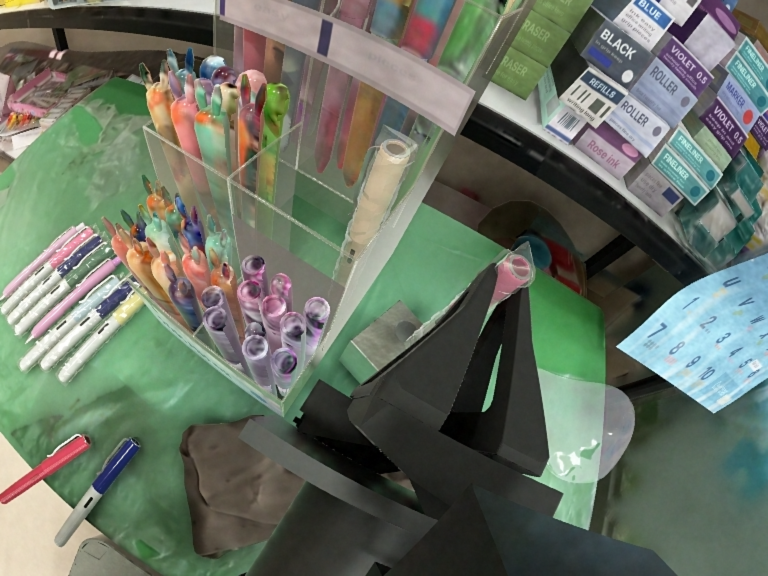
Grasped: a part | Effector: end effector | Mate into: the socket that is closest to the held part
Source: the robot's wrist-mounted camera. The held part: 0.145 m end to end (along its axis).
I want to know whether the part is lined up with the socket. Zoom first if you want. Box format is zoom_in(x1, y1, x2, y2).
zoom_in(370, 300, 470, 400)
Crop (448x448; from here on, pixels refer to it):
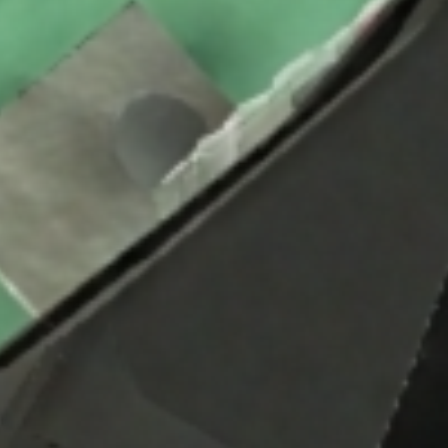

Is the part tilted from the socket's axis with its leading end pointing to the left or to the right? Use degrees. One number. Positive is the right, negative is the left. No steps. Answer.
3

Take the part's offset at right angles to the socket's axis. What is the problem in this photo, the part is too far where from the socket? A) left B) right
B

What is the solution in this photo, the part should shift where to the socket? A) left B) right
A

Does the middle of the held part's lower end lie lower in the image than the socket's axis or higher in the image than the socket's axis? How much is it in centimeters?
1.10 cm lower
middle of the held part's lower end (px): x=199, y=206
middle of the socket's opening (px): x=163, y=142
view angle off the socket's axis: 27°
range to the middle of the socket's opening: 25.9 cm
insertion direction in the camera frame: [-0.27, 0.43, 0.86]
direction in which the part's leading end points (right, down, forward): [-0.22, 0.37, 0.90]
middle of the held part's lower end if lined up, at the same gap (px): x=165, y=140
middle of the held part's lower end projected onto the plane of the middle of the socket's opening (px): x=198, y=207
